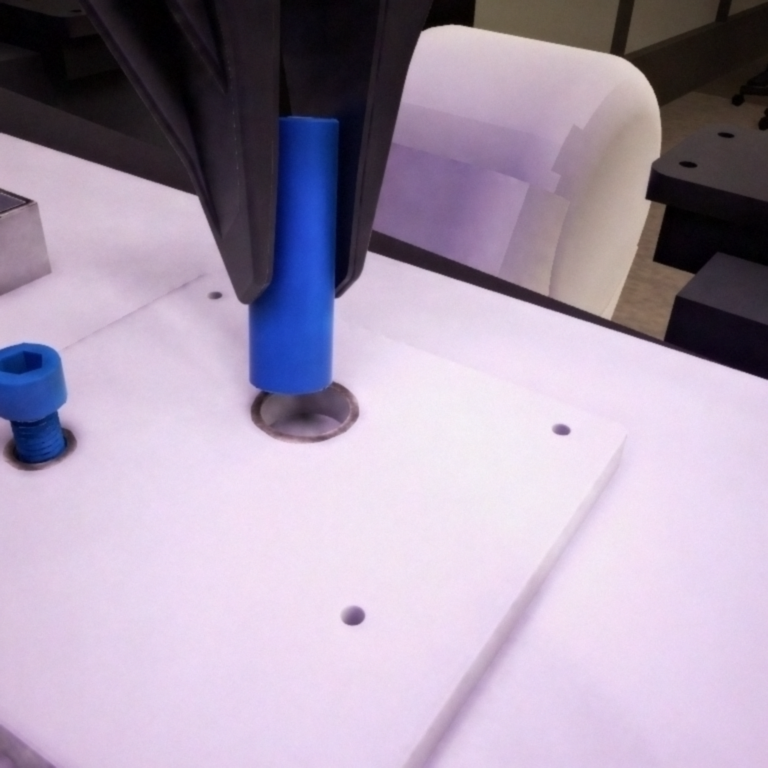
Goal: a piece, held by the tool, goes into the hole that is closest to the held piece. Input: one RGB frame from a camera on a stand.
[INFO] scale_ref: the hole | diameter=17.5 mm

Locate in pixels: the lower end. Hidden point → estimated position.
(290, 382)
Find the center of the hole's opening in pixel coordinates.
(305, 408)
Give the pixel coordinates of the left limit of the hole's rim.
(259, 409)
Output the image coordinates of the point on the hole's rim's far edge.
(304, 382)
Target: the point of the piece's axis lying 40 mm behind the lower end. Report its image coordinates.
(292, 169)
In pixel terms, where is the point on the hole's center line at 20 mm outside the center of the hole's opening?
(304, 321)
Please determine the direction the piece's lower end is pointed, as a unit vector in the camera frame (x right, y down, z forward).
[-0.04, 0.95, 0.31]
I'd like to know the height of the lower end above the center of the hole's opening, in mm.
6 mm
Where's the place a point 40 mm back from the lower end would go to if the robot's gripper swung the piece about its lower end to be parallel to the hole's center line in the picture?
(285, 184)
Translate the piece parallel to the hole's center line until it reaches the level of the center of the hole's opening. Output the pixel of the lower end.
(291, 408)
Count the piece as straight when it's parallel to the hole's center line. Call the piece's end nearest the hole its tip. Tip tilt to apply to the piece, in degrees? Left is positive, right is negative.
-1.8°
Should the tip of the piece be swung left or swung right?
It should be swung right.
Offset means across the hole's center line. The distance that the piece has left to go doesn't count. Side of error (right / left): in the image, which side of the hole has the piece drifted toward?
Left
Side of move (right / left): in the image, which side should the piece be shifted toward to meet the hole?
Right
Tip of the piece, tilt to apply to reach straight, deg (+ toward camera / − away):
-16.5°
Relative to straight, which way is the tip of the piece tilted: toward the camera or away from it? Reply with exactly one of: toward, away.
toward
